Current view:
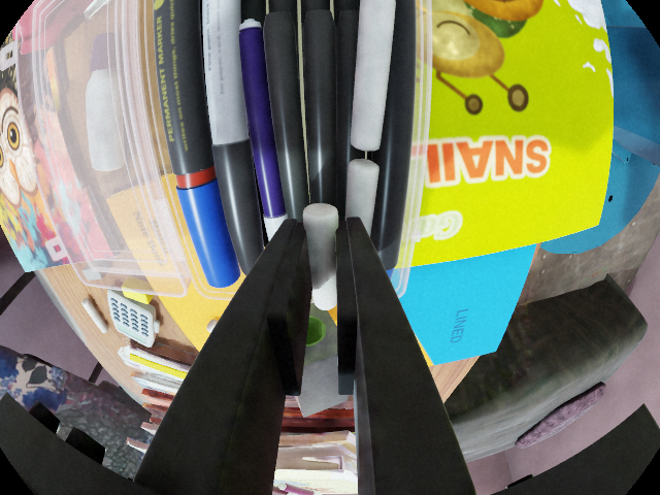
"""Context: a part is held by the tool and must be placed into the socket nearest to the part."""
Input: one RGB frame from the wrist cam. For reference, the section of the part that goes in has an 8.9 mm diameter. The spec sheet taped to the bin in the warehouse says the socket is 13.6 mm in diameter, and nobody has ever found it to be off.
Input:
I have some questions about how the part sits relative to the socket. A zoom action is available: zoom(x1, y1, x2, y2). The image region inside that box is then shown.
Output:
zoom(270, 200, 420, 350)
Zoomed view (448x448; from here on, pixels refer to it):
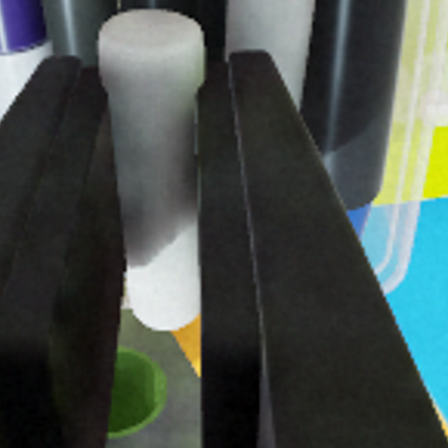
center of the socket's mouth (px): (107,390)
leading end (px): (167,305)
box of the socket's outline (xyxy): [54, 350, 161, 432]
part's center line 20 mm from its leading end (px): (159,173)
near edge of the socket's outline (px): (110,433)
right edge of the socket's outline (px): (161,385)
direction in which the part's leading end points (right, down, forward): [0.03, 0.78, 0.63]
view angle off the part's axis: 39 deg
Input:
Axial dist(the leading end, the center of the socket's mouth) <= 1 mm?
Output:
no
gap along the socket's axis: 15.1 mm
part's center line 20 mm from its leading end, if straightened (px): (162,161)
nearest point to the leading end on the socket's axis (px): (97,307)
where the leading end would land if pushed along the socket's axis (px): (170,388)
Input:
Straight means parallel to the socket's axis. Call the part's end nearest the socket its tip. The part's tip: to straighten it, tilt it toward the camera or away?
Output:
Toward, by 5°.
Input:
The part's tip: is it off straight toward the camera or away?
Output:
Away, by 5°.
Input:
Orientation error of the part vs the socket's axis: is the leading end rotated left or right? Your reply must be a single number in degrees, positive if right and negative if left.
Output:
1
